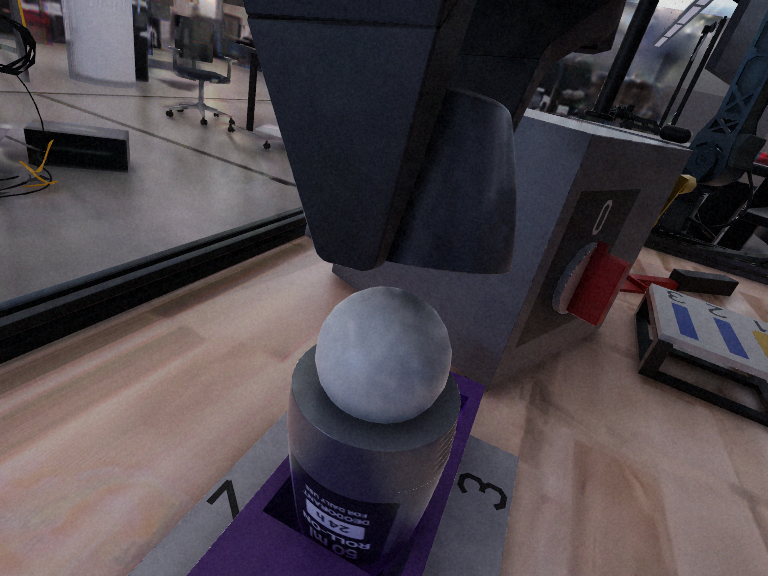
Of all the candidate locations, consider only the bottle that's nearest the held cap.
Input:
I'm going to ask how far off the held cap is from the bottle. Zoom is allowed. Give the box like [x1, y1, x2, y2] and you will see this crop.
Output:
[270, 100, 600, 430]
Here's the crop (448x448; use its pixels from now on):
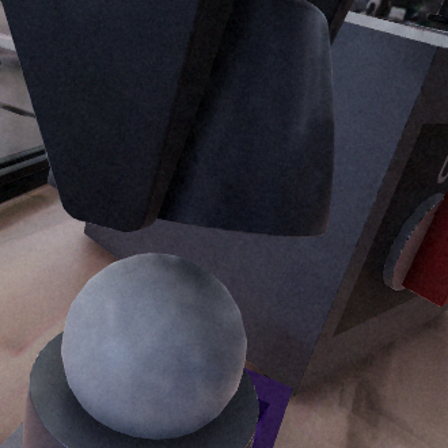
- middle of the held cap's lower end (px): (186, 203)
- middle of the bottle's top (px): (173, 266)
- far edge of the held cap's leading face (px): (191, 191)
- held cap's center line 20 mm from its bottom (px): (209, 77)
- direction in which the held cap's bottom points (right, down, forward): [-0.17, 0.96, 0.21]
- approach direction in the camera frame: [-0.21, 0.87, 0.45]
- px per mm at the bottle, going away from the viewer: 2.7
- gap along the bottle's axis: 11.7 mm
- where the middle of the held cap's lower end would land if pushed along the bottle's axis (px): (170, 265)
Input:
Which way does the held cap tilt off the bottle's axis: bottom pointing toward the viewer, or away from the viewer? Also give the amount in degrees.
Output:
toward, 15 degrees
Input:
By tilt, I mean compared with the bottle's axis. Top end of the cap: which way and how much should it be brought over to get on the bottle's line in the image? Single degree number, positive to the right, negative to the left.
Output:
4°
